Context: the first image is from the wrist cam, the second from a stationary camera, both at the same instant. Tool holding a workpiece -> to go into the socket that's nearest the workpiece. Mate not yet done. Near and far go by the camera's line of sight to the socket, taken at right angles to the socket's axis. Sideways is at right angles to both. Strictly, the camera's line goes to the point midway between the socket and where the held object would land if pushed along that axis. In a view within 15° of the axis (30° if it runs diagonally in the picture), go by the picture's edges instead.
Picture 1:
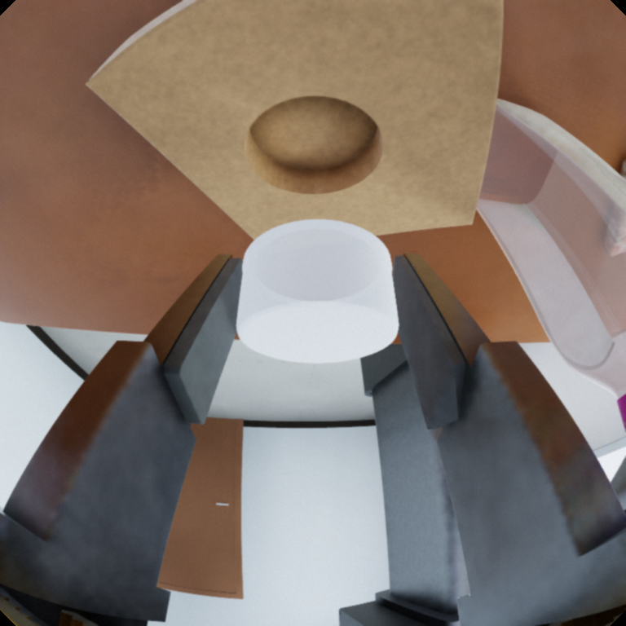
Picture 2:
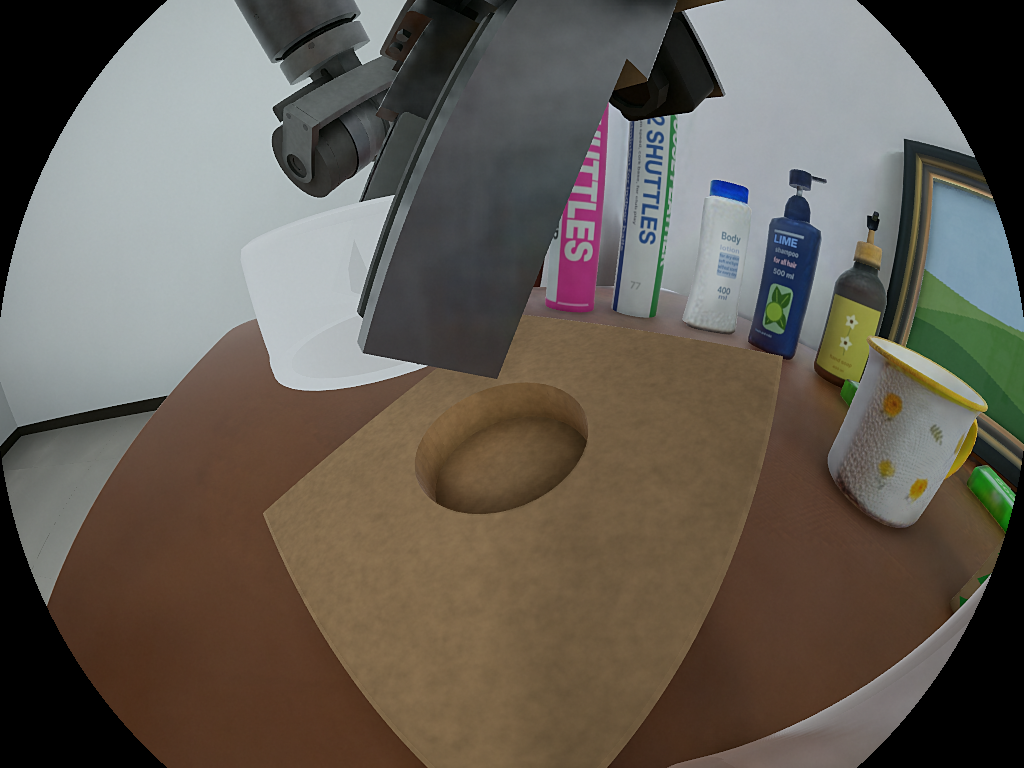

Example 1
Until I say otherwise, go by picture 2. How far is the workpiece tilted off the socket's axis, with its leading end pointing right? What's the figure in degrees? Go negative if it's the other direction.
-10.3
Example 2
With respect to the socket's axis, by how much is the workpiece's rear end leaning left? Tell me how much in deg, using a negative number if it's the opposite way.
-10.3
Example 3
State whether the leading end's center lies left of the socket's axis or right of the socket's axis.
Left
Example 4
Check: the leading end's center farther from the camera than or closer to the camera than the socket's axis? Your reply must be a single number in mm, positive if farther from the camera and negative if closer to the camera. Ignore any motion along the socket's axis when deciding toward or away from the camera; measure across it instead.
-2.2
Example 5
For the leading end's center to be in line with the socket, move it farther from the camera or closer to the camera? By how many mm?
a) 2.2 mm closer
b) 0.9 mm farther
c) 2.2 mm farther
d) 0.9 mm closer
c
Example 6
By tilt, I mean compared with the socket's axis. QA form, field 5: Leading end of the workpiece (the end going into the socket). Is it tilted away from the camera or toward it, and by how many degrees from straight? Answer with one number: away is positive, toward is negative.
-2.3°
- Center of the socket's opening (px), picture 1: [313, 152]
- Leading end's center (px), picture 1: [317, 271]
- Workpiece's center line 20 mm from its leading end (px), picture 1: [317, 340]
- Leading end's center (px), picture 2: [385, 329]
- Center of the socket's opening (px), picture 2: [497, 437]
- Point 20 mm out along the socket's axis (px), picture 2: [468, 365]
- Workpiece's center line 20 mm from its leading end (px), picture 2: [359, 213]
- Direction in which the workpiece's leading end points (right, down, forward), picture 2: [0.11, 0.87, 0.48]
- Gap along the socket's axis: 34.1 mm
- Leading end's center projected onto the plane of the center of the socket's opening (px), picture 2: [454, 465]
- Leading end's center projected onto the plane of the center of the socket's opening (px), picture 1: [315, 177]
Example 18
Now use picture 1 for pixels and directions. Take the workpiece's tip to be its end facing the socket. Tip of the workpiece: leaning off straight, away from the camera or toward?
Away
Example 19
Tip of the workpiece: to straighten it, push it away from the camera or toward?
Toward
